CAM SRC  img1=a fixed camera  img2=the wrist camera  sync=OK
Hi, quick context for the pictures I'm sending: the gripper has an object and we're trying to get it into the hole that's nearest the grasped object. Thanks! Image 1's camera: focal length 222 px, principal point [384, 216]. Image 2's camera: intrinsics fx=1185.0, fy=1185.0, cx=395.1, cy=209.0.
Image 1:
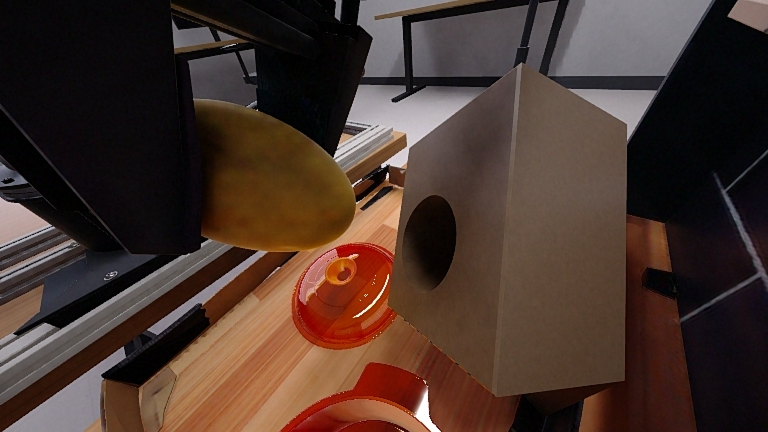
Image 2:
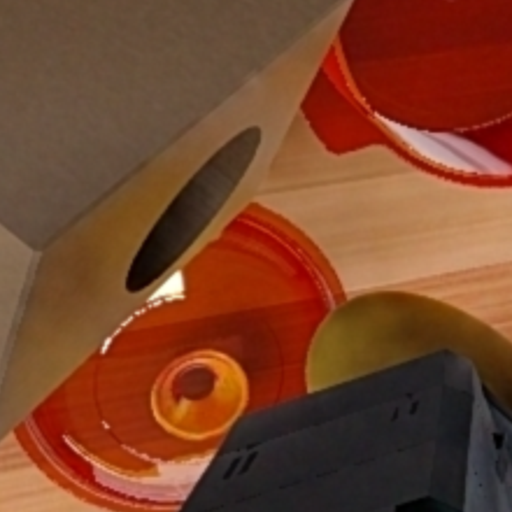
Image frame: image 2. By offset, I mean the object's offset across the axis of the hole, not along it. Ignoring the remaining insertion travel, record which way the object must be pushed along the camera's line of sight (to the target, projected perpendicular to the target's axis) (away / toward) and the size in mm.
Away, 5 mm
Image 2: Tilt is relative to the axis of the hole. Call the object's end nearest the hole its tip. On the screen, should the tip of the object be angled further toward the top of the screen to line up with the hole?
No
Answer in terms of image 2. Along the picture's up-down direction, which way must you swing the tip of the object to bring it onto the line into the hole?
Downward
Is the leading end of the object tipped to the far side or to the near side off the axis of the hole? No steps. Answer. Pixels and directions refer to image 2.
Far side
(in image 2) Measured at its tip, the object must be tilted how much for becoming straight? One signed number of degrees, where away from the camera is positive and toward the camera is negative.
-10°
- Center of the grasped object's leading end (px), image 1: [351, 218]
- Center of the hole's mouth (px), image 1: [424, 241]
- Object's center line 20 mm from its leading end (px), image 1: [284, 193]
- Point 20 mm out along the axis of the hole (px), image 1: [372, 232]
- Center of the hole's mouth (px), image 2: [194, 211]
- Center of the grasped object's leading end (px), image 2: [328, 317]
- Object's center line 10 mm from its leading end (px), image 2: [374, 359]
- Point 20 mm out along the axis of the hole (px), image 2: [289, 285]
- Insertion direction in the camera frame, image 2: [-0.79, -0.61, 0.07]
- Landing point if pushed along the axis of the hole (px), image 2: [188, 208]
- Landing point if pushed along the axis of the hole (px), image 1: [430, 233]
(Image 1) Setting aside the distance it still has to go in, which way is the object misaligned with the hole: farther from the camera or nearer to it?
Nearer
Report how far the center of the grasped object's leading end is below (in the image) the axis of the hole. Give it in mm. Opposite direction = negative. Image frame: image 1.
-3
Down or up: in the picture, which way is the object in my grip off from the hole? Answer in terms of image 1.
up
